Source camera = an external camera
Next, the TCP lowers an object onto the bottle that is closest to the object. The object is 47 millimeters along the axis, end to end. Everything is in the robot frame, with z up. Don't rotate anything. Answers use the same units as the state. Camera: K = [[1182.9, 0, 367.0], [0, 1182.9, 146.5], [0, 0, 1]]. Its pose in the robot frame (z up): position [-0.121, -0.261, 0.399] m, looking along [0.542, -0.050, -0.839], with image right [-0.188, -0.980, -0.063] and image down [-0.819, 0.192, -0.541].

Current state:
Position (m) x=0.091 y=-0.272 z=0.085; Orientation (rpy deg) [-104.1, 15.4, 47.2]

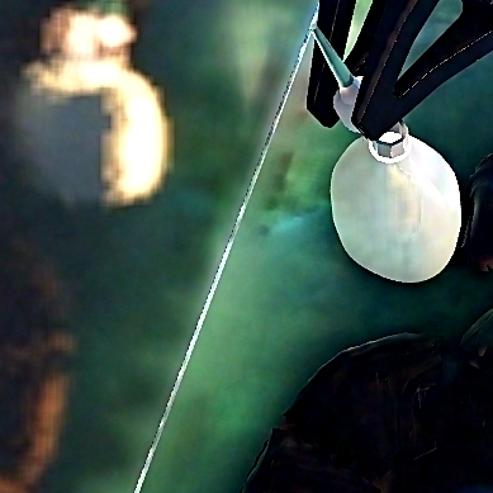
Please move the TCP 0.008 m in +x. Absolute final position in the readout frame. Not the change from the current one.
x=0.099 y=-0.272 z=0.085
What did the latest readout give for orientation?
[-104.1, 15.4, 47.2]
